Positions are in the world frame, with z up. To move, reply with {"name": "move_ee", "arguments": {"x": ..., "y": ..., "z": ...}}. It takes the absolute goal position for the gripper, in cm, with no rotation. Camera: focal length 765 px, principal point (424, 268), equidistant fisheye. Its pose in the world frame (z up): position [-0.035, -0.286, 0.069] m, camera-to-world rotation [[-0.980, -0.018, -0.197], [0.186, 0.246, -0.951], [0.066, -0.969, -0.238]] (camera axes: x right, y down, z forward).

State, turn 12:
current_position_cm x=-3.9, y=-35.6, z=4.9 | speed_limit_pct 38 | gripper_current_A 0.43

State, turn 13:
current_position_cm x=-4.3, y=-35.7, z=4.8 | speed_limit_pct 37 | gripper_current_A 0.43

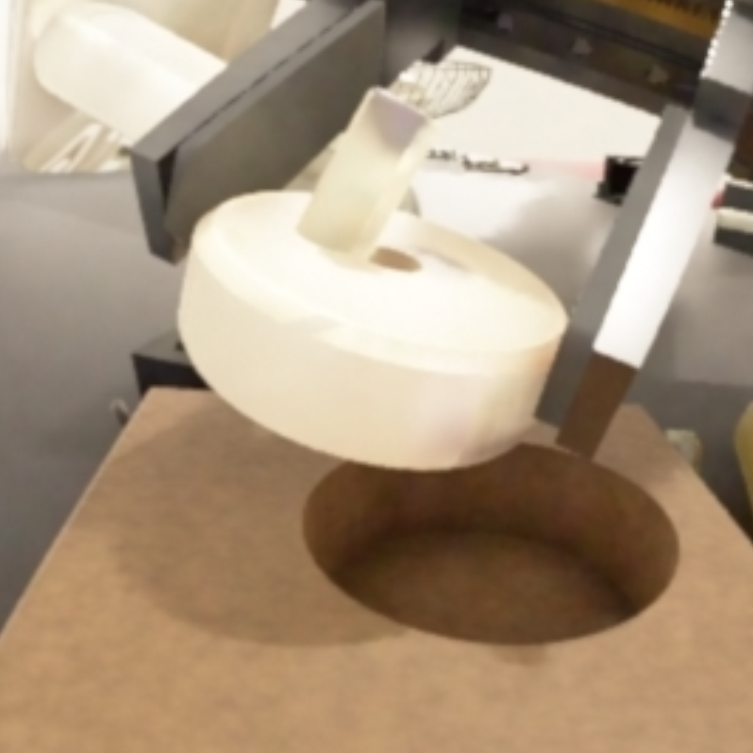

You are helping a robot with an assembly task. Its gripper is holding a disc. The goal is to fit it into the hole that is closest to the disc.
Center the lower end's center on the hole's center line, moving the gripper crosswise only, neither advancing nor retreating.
{"name": "move_ee", "arguments": {"x": -5.7, "y": -34.9, "z": 4.8}}
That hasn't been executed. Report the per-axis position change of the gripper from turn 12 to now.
x=-0.4, y=-0.1, z=-0.1
